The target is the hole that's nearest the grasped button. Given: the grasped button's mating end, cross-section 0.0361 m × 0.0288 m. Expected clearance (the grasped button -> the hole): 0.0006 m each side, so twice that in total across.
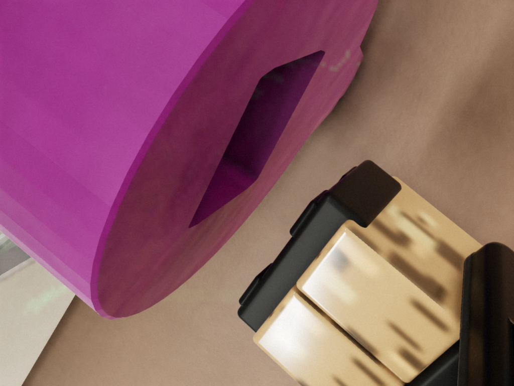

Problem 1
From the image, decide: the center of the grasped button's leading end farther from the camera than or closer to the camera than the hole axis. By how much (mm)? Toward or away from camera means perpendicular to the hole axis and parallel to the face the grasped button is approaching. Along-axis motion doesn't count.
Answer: farther, 4 mm
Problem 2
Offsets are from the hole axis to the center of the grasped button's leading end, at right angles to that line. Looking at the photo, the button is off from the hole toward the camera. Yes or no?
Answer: No
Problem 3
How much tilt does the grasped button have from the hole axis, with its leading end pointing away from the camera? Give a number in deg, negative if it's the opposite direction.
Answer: 0
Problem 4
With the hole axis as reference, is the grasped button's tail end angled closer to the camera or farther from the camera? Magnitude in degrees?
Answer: 0 degrees
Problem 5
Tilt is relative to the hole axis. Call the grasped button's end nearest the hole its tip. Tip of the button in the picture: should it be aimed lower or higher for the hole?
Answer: lower
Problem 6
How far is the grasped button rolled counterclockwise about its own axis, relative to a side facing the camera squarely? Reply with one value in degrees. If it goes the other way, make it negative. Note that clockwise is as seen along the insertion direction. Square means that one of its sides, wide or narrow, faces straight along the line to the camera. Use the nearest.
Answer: 34
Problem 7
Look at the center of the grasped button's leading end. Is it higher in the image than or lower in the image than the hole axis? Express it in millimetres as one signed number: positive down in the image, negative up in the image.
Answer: 11
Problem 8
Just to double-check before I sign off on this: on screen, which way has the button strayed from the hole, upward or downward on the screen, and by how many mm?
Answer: Downward, 11 mm
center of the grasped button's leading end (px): (296, 232)
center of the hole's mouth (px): (258, 138)
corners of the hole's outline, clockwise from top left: (263, 72), (328, 47), (255, 183), (185, 232)
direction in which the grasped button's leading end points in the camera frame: [-0.74, -0.64, 0.20]
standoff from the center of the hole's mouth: 17 mm
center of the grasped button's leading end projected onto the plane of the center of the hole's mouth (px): (231, 184)
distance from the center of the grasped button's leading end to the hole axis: 12 mm
